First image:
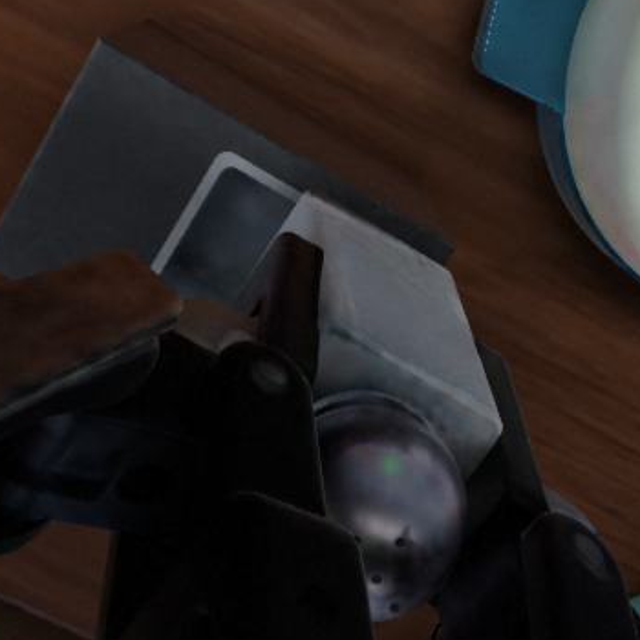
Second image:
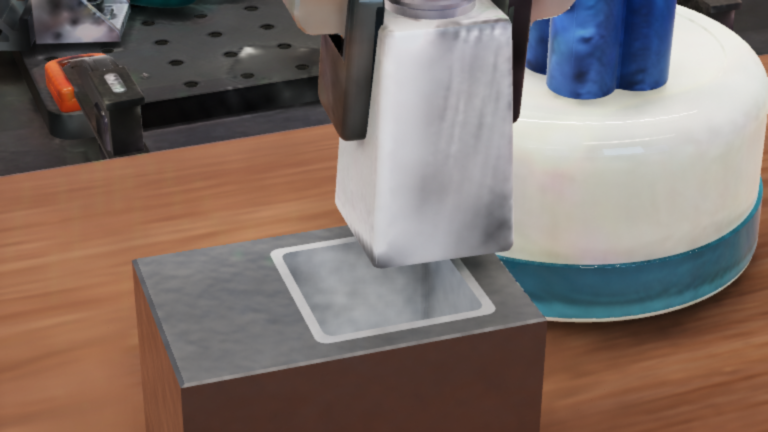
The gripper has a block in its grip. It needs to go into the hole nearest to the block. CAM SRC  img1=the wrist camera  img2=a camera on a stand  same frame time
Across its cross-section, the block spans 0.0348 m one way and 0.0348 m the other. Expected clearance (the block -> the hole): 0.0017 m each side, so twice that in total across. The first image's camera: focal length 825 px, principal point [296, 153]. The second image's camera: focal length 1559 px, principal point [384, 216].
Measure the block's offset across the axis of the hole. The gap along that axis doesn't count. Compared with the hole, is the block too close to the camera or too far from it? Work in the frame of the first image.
Too close

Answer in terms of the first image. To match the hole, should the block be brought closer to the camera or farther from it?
Farther

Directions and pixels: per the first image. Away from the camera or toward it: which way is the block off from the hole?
toward

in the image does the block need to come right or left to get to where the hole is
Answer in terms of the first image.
left

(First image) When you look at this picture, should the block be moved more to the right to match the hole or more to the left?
left

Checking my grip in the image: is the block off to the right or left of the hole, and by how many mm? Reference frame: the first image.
Right, 15.7 mm
